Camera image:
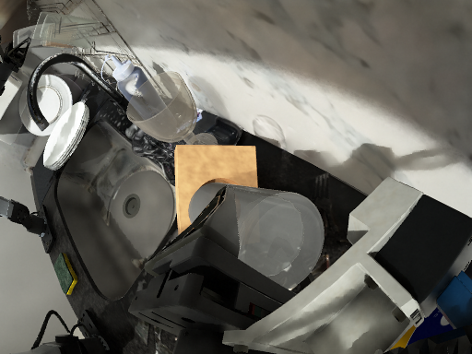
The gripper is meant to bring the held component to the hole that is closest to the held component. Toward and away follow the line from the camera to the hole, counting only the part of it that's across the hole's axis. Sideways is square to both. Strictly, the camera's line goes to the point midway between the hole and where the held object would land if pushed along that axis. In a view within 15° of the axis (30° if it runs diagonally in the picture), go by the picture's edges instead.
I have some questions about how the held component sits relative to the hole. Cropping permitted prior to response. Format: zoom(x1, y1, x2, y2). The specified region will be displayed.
zoom(120, 110, 320, 310)
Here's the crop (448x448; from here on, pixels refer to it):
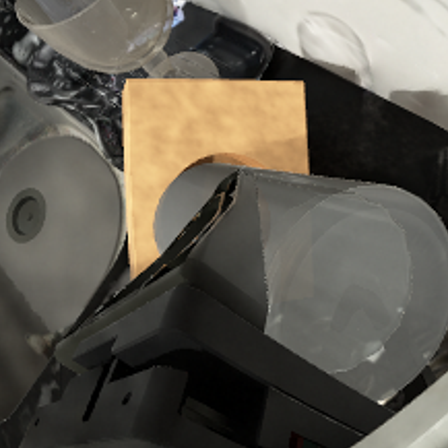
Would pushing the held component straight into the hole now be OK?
Not yet. Swing the held component's back end 2 deg toward the top of the picture and 3 deg nearer to the camera, pivoting on its leading end. Shift the held component 5.0 mm toward the top of the picture and 6.7 mm further from the camera. Then push it straight in.
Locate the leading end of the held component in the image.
(215, 225)
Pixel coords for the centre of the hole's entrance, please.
(227, 219)
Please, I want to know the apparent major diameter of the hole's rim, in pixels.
132 px
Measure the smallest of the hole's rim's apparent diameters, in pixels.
127 px
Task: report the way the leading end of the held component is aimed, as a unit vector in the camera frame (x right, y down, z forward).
[-0.37, 0.00, 0.93]
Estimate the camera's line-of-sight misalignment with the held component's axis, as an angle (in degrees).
18 deg
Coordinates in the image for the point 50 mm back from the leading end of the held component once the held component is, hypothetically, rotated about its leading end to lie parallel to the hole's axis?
(244, 236)
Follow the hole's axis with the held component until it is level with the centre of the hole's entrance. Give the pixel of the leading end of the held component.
(213, 224)
